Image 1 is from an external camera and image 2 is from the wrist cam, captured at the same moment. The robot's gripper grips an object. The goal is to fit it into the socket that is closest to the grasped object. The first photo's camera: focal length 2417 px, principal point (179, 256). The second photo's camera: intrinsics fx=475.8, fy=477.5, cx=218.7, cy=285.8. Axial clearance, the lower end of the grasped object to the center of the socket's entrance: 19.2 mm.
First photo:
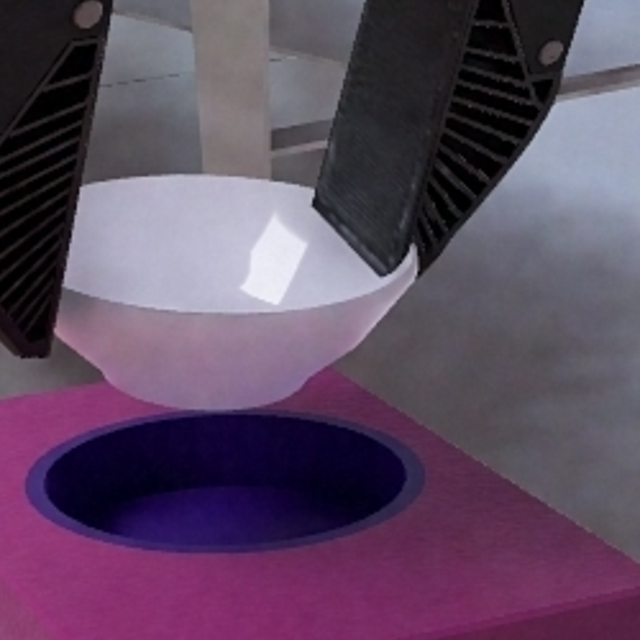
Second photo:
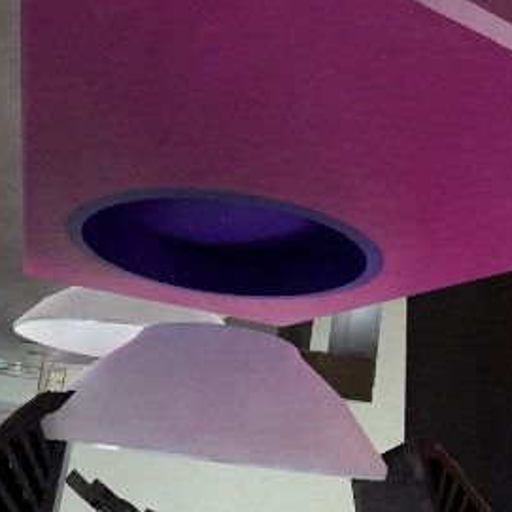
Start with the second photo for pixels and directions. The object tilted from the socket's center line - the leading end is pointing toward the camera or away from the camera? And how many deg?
away, 6°

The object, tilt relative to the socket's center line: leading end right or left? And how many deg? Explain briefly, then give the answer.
Leading end at (218, 346)
20 mm back along its center line: (207, 439)
If it were straight, that would be at (207, 439)
The difference has a component of 0.1 px right
At about 4.73 px/mm, that's 0.1 / 4.73 = 0.0 mm
Its rear end leans asin(0.0 / 20) = 0° that way
So: 0°

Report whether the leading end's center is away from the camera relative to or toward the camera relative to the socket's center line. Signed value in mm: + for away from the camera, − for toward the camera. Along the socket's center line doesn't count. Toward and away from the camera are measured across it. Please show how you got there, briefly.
The second photo: leading end at (218, 346), socket at (222, 260)
The first photo: leading end at (204, 369), socket at (224, 475)
Let g be the gap along the axis, d the offset away from the second photo's camera, and s the offset to the right in the second photo
s ≈ 1.3 mm
In the second photo it looks 19.2 mm out along the axis: 0.95 g + 0.31 d = 19.2
In the first photo it looks -3.0 mm across the axis (right is positive): -0.69 d - 0.72 s = -3.0
Solving: g = 19.2 mm, d = 3.0 mm
So: +3.0
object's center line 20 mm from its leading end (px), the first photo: (208, 260)
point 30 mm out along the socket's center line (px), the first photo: (219, 311)
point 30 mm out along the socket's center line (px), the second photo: (206, 394)
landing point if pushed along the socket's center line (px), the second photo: (227, 264)
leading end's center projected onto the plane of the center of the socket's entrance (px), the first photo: (207, 473)

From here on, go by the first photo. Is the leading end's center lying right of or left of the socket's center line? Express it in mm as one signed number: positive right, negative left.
-3.0

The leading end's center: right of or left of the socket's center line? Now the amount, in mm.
left, 3.0 mm

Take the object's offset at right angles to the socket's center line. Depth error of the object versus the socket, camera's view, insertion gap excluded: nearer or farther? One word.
farther

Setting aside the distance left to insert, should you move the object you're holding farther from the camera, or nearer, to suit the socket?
Nearer
